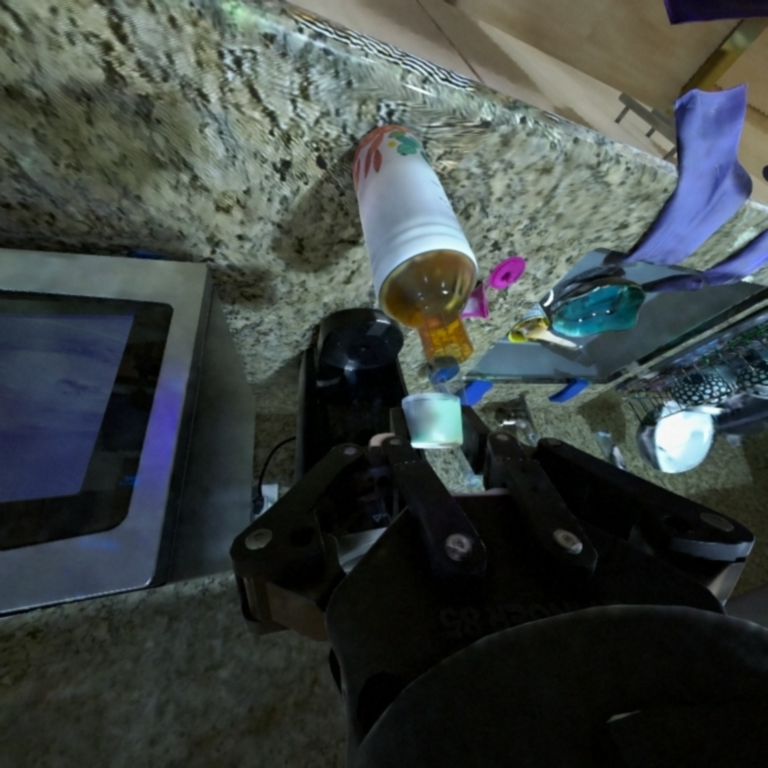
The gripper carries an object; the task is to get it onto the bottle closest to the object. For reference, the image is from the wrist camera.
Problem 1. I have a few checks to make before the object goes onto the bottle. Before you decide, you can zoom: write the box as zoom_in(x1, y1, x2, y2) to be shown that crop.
zoom_in(360, 310, 540, 490)
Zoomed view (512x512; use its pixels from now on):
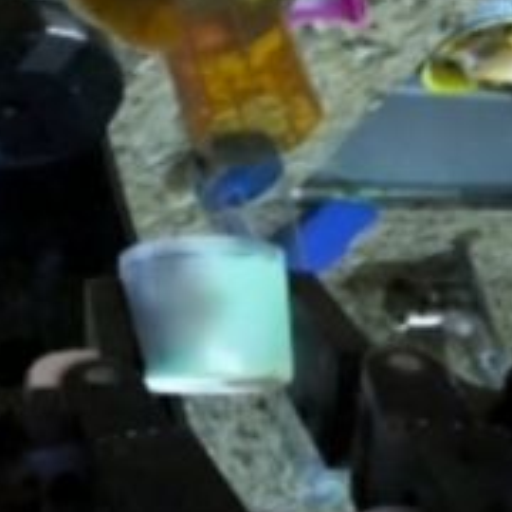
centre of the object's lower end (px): [200, 257]
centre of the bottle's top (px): [257, 130]
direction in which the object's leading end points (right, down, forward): [0.02, -0.95, 0.32]
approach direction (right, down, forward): [-0.16, -0.87, 0.46]
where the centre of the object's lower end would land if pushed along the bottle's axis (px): [177, 169]
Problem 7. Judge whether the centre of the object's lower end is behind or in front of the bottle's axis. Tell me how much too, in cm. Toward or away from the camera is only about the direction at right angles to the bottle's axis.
behind, 0.60 cm
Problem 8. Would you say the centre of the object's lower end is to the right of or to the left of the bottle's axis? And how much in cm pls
left, 1.74 cm
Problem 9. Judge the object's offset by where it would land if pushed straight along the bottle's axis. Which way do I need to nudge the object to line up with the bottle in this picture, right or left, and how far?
Right, 17.4 mm
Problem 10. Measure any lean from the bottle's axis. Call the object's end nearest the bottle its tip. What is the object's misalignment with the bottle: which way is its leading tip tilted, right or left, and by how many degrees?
Right, 12.7 degrees
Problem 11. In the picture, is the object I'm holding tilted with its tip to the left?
No
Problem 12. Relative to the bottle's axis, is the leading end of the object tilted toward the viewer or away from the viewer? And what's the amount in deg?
toward, 6.1°
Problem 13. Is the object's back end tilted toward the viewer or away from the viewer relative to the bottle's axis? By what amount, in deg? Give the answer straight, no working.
away, 6.1°
